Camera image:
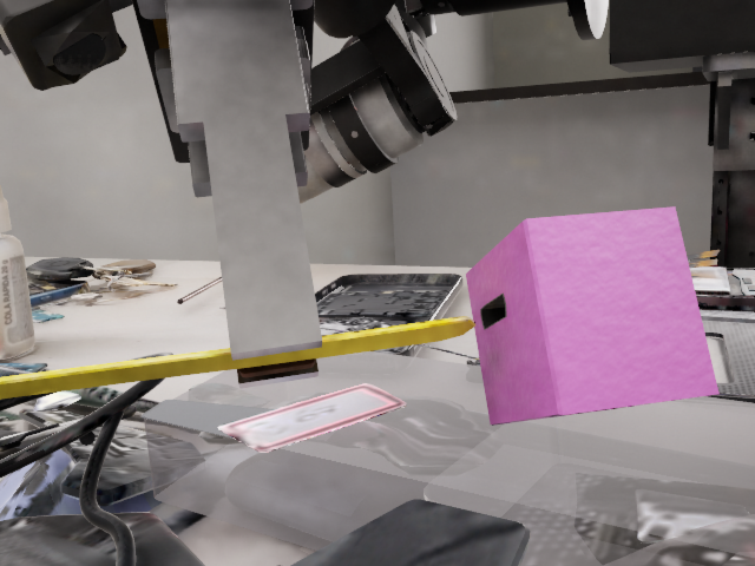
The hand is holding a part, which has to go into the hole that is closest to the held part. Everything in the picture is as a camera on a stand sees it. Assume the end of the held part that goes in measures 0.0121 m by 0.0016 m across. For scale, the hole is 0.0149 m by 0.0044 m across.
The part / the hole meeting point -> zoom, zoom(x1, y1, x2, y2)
zoom(270, 220, 530, 480)
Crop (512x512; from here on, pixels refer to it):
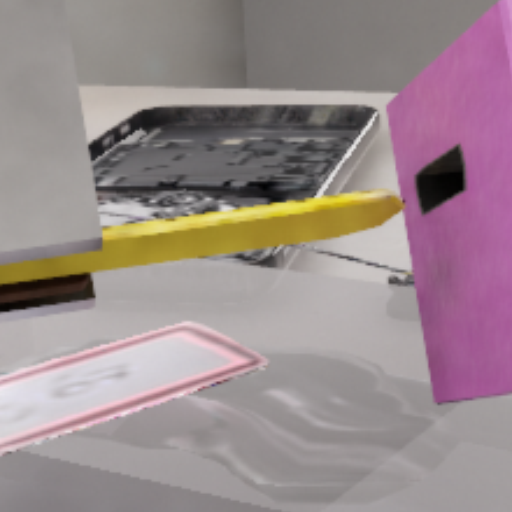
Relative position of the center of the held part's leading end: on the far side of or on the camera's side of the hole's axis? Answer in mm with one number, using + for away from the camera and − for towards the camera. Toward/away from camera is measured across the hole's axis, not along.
-0.6
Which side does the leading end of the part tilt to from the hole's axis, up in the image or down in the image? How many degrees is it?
1 degree up
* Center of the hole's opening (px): [439, 180]
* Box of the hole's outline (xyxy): [417, 147, 464, 212]
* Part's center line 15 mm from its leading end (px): [260, 224]
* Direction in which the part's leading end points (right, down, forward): [0.98, -0.11, 0.17]
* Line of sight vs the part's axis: 73 degrees
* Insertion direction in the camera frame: [0.98, -0.09, 0.18]
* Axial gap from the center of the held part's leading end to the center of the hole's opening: 4.4 mm
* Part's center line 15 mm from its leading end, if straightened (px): [260, 222]
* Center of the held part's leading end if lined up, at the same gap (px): [398, 185]
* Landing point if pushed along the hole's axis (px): [444, 202]
